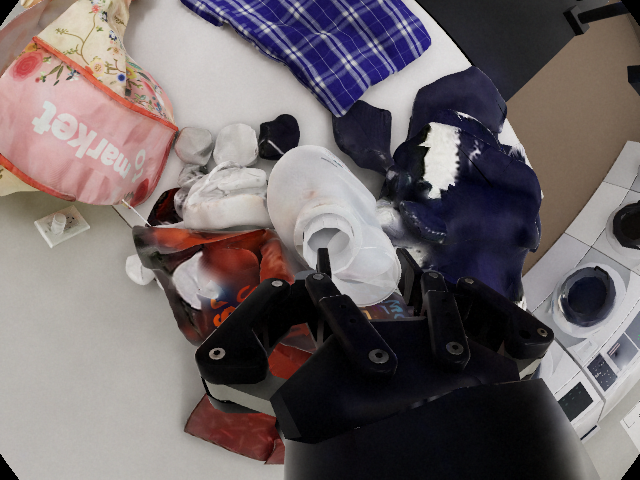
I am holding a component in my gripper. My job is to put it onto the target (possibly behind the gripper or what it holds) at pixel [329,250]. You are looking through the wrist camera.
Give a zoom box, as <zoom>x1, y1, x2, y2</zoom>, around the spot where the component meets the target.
<zoom>290, 150, 460, 320</zoom>
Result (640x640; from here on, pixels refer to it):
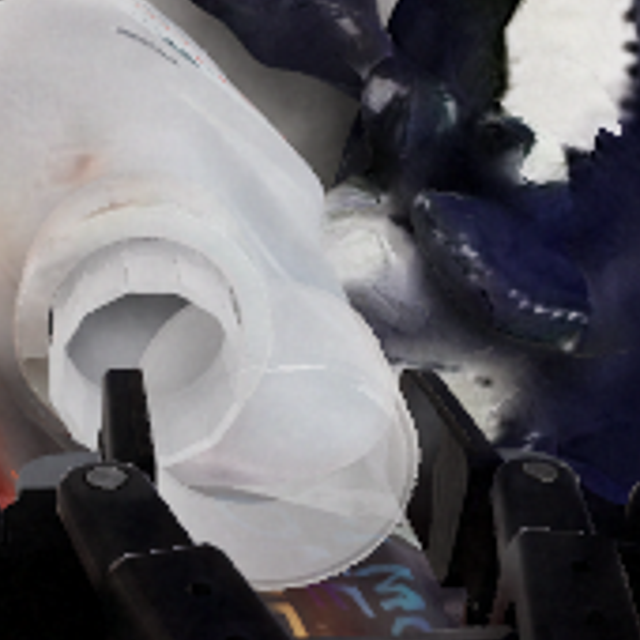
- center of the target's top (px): (149, 377)
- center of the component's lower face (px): (261, 400)
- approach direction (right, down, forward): [0.00, -0.35, 0.93]
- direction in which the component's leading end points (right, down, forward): [-0.02, -0.45, 0.89]
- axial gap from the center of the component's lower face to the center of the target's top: 22.0 mm
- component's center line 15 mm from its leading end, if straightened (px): (274, 438)
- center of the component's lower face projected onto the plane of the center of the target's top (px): (245, 354)
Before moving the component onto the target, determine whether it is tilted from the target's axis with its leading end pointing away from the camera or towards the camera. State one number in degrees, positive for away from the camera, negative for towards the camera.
-6
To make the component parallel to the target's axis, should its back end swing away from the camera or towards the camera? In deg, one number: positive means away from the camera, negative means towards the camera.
-6
